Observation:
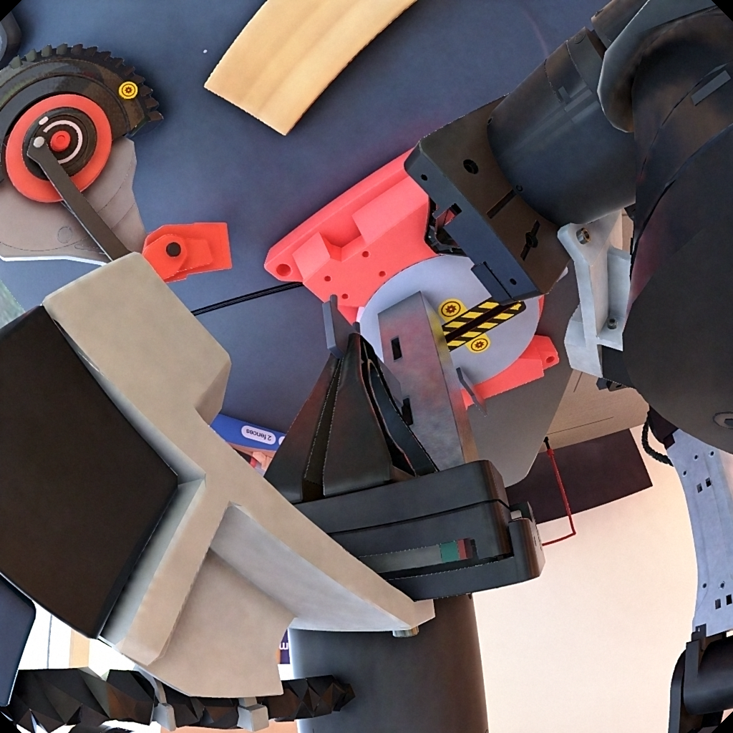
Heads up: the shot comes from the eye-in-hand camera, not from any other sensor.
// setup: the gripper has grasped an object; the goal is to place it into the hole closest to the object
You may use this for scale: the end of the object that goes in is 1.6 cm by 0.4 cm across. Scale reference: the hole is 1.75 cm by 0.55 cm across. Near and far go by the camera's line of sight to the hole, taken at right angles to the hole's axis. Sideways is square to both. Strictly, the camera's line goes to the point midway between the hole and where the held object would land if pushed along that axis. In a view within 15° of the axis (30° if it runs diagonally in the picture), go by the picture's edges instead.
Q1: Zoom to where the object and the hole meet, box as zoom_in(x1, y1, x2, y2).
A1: zoom_in(340, 350, 440, 450)
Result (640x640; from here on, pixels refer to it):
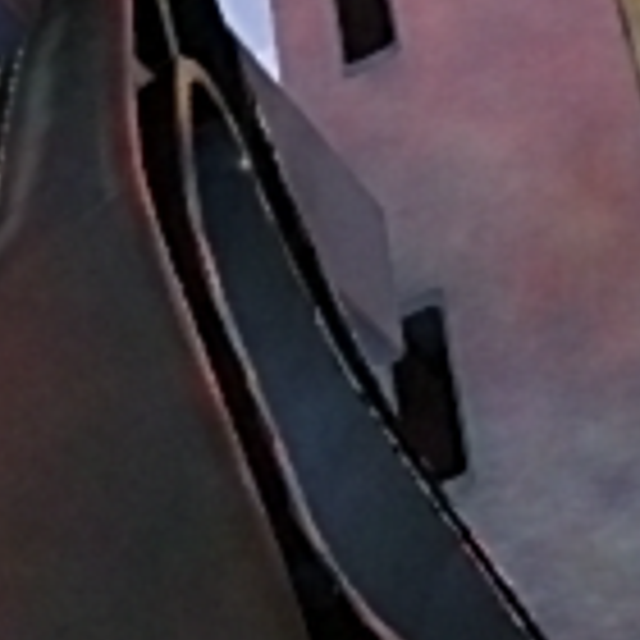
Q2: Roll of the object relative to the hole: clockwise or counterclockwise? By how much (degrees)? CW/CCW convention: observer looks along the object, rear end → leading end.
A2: 1° clockwise
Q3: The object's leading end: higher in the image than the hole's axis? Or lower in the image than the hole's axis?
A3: Higher
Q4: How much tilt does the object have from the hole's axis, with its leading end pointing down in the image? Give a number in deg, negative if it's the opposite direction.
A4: 3
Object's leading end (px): (375, 291)
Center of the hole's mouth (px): (425, 396)
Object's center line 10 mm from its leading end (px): (321, 231)
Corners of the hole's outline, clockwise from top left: (384, 325), (439, 301), (468, 472), (409, 496)
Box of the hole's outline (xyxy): [384, 301, 468, 496]
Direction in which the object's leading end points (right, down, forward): [0.49, 0.53, 0.69]
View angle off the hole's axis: 40°
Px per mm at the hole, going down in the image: 11.9
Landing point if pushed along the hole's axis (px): (443, 355)
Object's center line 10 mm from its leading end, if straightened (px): (311, 231)
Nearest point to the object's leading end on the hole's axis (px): (356, 334)
